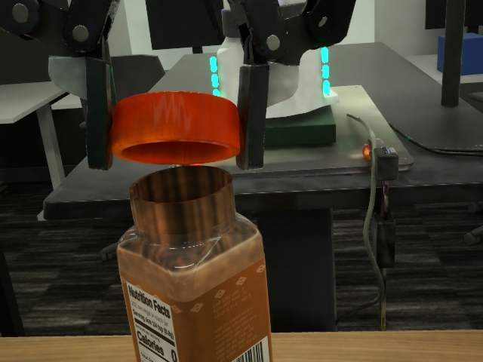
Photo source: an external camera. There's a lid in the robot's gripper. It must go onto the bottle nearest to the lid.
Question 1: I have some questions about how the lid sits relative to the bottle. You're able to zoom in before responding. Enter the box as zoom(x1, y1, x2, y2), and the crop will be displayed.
zoom(60, 40, 260, 240)
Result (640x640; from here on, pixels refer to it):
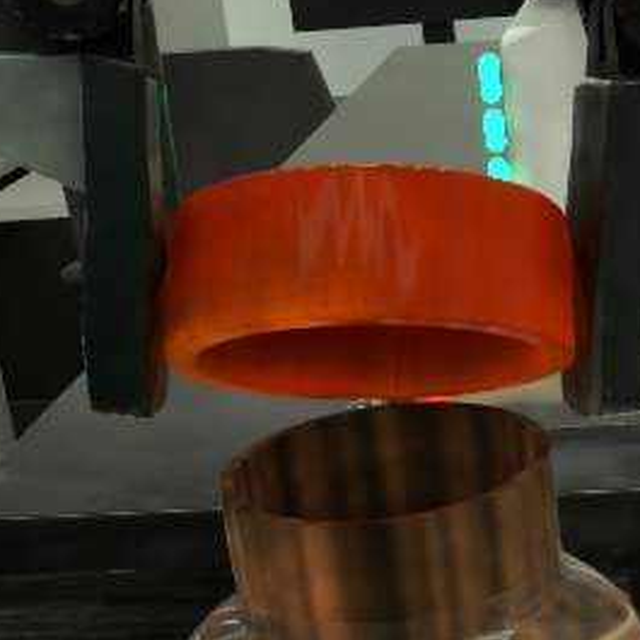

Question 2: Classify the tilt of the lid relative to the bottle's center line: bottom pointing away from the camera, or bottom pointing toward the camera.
Toward

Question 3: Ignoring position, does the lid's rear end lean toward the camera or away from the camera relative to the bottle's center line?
Away

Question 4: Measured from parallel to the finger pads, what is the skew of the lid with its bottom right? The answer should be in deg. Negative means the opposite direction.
0.4

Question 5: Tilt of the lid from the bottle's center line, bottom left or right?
Left

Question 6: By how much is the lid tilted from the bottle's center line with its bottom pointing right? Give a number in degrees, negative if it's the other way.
-6.6

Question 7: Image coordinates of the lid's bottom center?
(373, 363)

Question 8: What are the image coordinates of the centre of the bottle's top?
(385, 458)

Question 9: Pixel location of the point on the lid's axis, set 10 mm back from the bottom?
(372, 274)

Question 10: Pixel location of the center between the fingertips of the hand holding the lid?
(370, 430)

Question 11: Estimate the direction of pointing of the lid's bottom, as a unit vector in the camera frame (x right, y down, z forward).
[0.03, 0.99, -0.15]

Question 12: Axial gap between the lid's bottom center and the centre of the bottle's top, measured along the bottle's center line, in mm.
11.2 mm

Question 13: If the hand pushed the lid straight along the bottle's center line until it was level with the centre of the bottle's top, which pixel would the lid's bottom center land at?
(385, 458)
